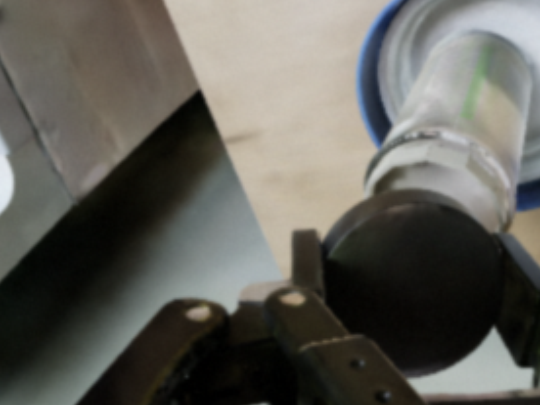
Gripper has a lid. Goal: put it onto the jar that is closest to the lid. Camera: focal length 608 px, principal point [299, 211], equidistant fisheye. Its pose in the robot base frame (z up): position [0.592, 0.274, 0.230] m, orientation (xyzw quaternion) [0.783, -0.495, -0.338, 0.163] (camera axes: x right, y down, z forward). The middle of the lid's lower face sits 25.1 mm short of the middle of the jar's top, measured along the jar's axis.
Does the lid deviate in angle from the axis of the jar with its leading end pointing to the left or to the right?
left
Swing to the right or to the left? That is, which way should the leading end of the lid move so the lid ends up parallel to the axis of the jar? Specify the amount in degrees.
19 degrees right
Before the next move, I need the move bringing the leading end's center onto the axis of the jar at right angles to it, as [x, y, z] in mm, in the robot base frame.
[1.6, -1.1, 0.0]
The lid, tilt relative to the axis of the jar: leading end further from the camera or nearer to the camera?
further
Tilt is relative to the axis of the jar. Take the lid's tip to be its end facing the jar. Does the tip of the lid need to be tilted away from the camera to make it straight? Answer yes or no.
no
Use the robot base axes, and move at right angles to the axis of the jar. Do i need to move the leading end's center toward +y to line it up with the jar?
no
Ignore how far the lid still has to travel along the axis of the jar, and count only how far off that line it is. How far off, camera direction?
1 mm too far from the camera.
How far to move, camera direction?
1 mm toward the camera.
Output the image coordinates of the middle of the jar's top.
[430, 219]
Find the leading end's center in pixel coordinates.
[405, 277]
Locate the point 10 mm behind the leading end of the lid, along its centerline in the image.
[412, 293]
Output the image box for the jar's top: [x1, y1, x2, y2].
[361, 157, 502, 274]
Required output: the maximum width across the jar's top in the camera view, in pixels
144
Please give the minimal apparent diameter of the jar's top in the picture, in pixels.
112
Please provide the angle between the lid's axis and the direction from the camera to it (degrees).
27
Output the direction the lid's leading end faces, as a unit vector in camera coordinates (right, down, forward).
[-0.03, -0.31, 0.95]
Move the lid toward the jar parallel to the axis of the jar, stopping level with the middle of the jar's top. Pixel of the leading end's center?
[425, 221]
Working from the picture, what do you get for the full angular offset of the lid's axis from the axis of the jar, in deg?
32
